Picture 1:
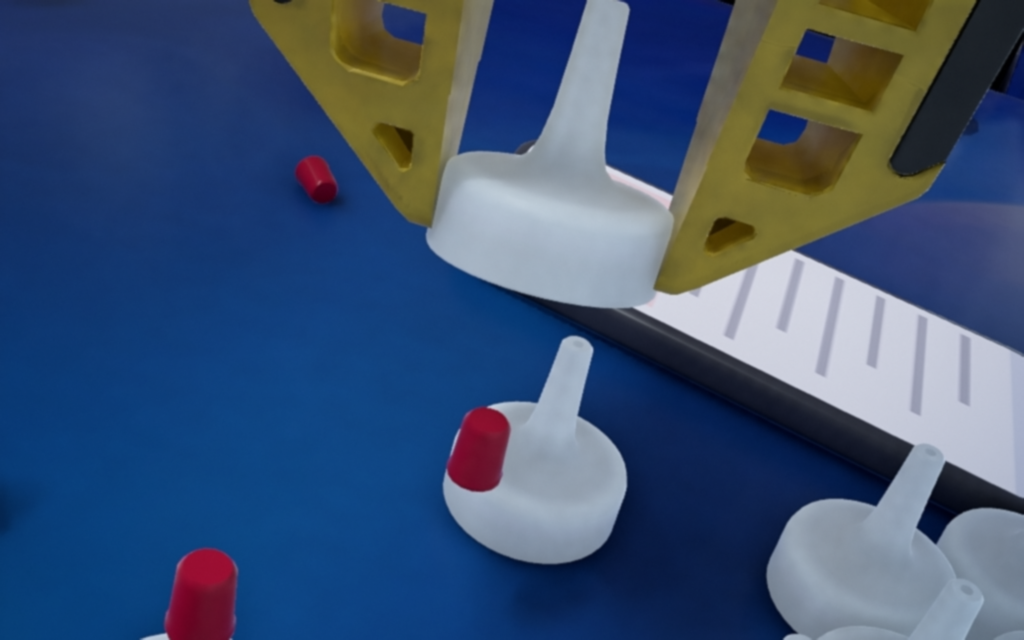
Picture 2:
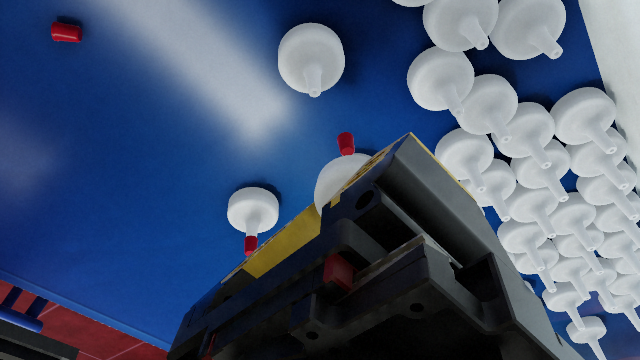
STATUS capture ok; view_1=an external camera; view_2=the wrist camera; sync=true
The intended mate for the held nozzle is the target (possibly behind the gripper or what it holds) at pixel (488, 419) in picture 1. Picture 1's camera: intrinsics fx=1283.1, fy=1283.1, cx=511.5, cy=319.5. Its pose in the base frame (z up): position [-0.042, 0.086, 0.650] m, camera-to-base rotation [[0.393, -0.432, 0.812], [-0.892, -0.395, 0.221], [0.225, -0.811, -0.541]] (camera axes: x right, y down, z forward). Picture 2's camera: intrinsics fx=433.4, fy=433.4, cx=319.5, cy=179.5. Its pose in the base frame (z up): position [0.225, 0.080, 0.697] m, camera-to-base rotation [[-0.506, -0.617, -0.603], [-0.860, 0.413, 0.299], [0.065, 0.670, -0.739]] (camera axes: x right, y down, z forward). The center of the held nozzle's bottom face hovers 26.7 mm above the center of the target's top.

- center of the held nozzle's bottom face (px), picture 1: (541, 264)
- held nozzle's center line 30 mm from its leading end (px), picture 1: (597, 46)
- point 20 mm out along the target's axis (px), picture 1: (520, 308)
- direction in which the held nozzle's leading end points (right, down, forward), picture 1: [-0.24, 0.92, 0.30]
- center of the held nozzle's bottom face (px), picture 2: (354, 187)
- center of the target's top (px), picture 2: (347, 152)
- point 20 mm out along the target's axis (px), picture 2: (352, 180)
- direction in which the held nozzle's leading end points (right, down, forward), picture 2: [0.14, -0.53, 0.84]
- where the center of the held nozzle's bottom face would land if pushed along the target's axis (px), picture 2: (347, 149)
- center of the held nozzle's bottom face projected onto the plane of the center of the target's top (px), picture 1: (498, 416)
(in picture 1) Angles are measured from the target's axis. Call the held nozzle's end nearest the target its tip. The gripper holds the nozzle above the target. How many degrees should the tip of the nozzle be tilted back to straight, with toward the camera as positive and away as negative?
-15°
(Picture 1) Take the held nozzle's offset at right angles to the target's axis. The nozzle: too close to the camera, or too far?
Too far
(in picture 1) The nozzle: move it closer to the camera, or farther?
Closer
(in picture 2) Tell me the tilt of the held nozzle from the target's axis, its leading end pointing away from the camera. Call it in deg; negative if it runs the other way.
12
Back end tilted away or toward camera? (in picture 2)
toward
